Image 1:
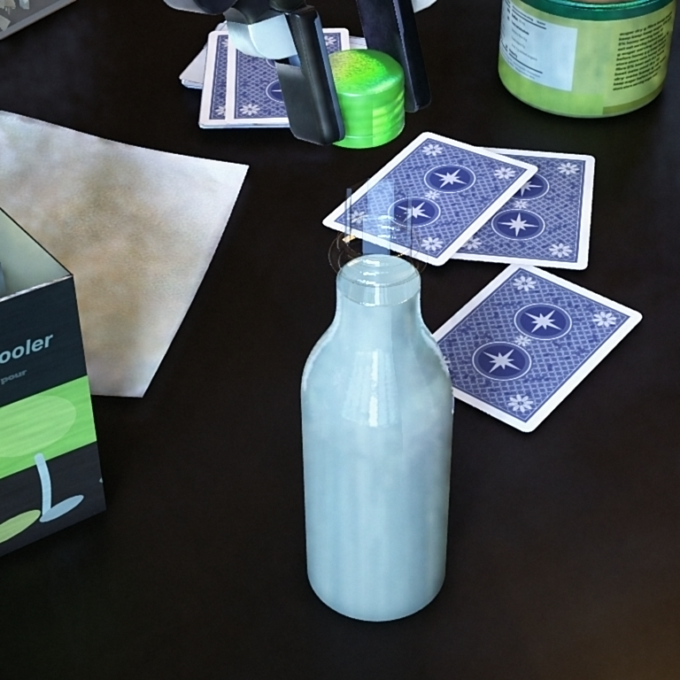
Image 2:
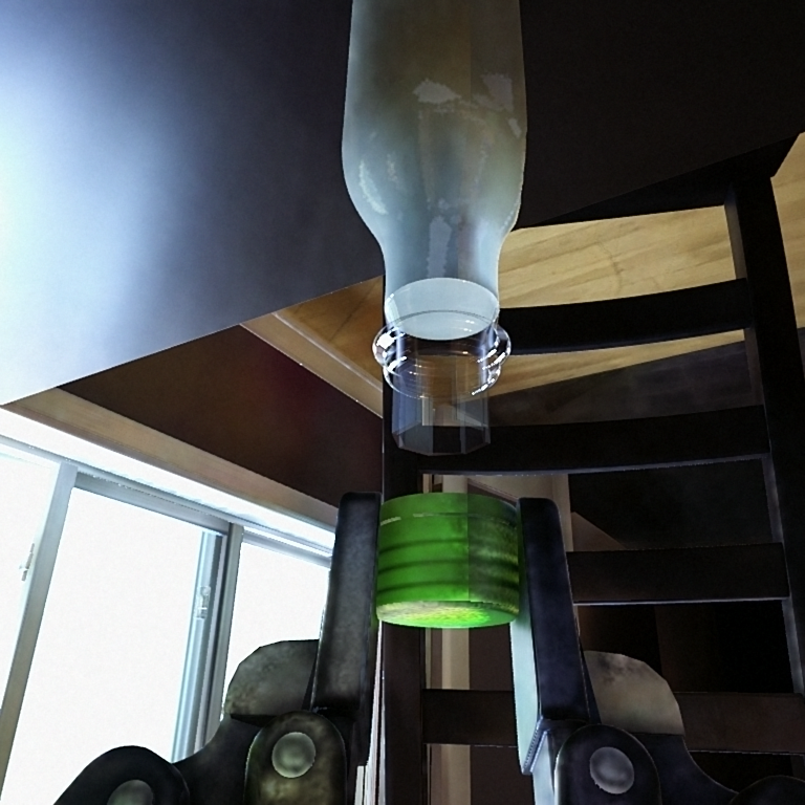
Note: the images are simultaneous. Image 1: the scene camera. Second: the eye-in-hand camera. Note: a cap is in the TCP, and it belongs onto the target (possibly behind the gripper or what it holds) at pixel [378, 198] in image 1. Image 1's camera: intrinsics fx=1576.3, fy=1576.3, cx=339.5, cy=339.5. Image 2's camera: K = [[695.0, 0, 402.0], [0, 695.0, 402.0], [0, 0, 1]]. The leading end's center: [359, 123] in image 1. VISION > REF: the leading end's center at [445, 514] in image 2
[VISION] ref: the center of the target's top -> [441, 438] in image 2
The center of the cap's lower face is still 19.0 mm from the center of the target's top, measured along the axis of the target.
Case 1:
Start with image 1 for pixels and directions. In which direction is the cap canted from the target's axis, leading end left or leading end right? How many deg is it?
0°
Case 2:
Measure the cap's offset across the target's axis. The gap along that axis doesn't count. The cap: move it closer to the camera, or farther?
Closer
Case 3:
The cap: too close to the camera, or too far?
Too far
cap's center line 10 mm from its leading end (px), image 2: [445, 571]
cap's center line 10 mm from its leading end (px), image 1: [358, 93]
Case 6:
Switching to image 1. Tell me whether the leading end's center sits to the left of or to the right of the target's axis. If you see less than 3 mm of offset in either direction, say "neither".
left
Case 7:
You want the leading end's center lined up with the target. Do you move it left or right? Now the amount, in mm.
right, 6 mm
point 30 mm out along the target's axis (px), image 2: [442, 589]
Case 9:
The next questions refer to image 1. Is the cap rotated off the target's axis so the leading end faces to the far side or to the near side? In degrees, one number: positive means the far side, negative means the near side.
-1
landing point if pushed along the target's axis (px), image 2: [444, 416]
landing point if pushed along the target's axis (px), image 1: [359, 178]
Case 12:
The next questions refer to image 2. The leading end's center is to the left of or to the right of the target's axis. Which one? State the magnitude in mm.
right, 1 mm
